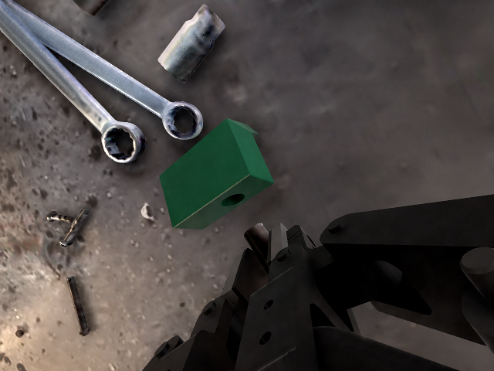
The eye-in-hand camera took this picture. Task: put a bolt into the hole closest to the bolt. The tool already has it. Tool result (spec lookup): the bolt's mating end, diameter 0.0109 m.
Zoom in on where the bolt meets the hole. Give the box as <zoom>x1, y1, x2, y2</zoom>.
<zoom>170, 160, 290, 280</zoom>
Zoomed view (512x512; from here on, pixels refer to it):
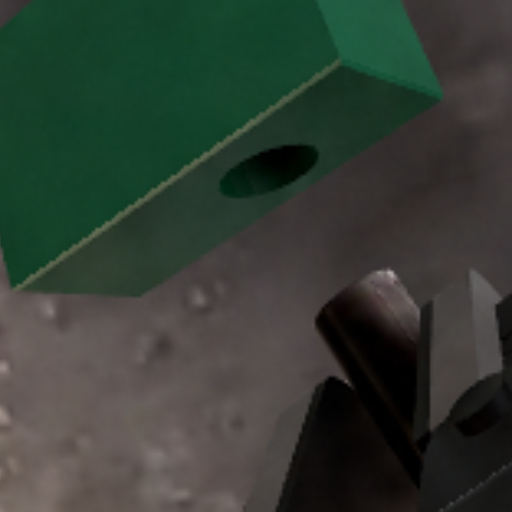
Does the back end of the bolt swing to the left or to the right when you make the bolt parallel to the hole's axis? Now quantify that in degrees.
left, 12.2°
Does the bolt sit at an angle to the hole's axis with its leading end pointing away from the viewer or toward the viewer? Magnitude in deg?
away, 2.4°
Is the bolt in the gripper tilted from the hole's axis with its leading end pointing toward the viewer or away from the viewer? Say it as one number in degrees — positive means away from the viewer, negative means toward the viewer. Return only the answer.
+2.4
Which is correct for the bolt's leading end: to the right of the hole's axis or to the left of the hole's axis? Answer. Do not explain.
right
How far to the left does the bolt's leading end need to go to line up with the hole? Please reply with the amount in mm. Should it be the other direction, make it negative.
+3.9
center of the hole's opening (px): [269, 171]
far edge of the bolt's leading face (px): [358, 312]
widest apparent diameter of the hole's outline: 105 px
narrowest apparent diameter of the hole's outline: 40 px
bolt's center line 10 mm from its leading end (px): [401, 372]
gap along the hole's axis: 18.2 mm
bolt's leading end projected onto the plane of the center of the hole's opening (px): [299, 160]
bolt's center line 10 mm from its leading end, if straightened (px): [385, 381]
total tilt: 12.4°
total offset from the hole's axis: 3.9 mm
